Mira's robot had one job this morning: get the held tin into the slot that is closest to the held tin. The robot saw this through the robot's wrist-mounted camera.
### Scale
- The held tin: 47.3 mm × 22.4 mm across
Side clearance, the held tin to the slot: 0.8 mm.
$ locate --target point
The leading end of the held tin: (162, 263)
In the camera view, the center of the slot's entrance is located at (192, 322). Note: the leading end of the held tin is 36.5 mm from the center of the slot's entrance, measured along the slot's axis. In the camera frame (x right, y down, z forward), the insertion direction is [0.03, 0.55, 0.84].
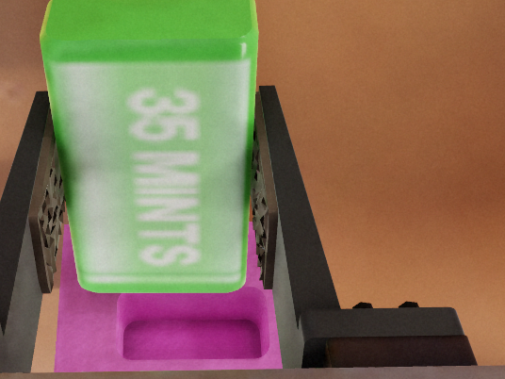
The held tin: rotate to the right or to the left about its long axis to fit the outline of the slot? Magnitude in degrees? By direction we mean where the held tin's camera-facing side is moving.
1° right
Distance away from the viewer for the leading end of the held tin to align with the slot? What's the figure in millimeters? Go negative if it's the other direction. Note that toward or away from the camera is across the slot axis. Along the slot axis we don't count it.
-5
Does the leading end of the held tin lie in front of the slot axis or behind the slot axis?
behind
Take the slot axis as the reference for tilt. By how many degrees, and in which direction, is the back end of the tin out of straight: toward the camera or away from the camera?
16°, away from the camera
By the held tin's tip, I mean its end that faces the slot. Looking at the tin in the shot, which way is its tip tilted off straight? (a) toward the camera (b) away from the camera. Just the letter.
a
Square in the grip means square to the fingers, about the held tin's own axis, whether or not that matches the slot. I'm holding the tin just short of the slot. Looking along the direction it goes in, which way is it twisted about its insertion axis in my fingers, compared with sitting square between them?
Clockwise
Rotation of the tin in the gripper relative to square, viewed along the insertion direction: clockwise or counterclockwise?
Clockwise
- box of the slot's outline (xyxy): [115, 286, 271, 360]
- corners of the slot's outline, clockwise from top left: (117, 288), (265, 286), (271, 358), (115, 360)
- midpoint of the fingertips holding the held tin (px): (157, 131)
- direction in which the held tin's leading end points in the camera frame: [0.03, 0.76, 0.65]
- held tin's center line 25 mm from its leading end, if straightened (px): (159, 224)
